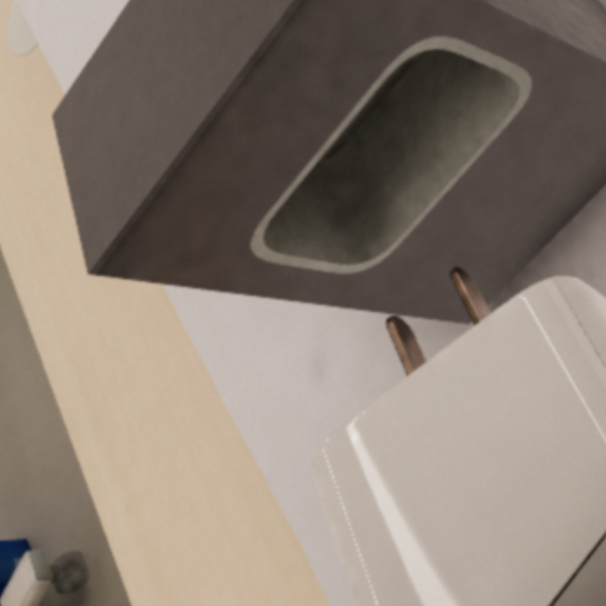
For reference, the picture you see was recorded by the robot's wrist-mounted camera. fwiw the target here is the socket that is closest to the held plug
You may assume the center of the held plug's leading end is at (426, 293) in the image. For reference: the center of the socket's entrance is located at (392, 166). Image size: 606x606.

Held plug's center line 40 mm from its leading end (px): (540, 534)
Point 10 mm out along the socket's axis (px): (414, 208)
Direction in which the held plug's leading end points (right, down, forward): [-0.39, -0.65, 0.65]
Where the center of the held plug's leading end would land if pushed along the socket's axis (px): (368, 178)
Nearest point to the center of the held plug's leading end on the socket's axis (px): (453, 279)
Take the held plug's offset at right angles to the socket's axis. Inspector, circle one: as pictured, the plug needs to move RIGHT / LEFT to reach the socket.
Right
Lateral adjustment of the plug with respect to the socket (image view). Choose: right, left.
Right
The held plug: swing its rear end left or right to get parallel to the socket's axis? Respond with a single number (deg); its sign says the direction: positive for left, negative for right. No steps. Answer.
-1
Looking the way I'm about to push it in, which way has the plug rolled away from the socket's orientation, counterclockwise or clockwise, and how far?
Clockwise, 15°.
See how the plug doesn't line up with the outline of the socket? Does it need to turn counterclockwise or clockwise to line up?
counterclockwise
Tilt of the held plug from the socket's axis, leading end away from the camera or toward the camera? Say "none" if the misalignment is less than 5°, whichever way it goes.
none
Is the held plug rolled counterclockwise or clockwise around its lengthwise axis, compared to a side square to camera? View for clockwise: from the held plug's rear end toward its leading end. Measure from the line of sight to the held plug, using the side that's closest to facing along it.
Counterclockwise
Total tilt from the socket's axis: 2°
